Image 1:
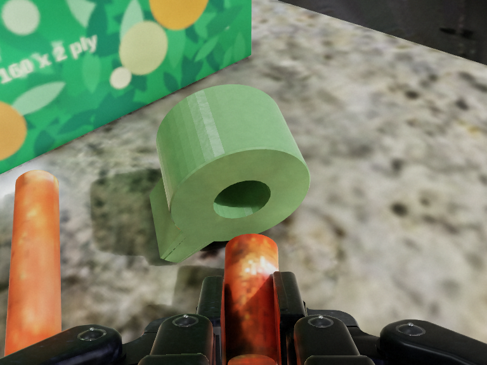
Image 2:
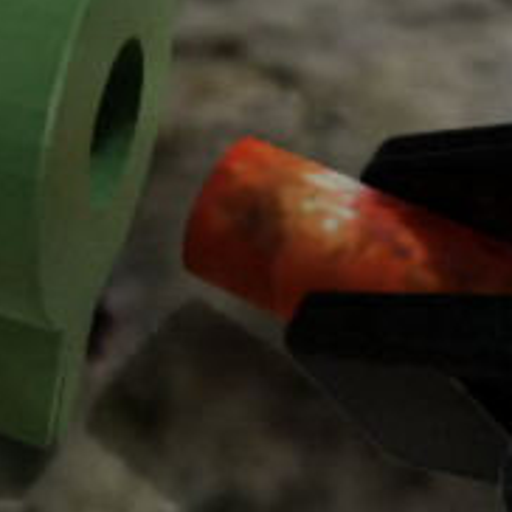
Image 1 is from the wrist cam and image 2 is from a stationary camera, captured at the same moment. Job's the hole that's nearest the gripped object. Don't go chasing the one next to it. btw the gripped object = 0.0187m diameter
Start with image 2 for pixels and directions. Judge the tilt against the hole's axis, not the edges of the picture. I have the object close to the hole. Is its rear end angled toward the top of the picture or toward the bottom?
Bottom
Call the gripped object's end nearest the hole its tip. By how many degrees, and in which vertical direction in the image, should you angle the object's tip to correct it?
10° down
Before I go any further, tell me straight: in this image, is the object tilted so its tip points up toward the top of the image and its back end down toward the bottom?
Yes
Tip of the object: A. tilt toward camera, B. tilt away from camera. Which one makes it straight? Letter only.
A
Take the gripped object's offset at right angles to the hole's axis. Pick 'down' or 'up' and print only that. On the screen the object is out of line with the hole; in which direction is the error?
down
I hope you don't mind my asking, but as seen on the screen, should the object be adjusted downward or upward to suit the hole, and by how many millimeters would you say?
Upward, 7.0 mm
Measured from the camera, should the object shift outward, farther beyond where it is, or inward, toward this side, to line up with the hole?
Inward
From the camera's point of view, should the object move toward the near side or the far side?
Toward the near side.
